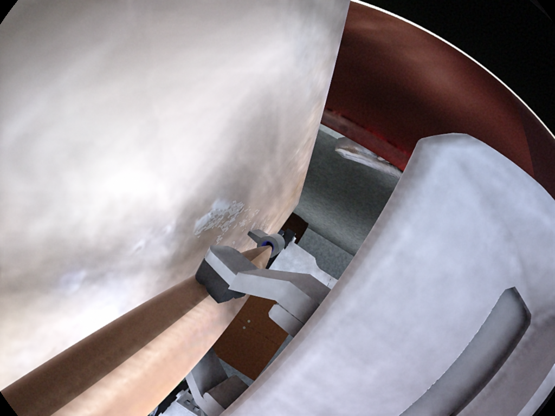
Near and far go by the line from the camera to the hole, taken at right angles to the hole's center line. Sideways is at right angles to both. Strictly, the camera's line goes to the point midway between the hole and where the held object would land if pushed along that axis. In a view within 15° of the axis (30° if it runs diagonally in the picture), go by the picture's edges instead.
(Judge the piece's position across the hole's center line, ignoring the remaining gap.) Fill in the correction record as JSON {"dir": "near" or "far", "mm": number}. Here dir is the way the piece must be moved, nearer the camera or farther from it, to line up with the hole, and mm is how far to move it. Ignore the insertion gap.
{"dir": "far", "mm": 2.0}
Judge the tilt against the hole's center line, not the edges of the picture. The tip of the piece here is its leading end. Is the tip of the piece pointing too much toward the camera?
No
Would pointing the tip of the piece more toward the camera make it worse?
No
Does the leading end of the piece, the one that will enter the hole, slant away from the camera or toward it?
away
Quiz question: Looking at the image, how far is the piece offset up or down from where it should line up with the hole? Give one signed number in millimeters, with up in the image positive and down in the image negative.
-1.9 mm
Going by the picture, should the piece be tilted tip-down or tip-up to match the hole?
tip-down
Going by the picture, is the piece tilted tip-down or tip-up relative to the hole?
tip-up
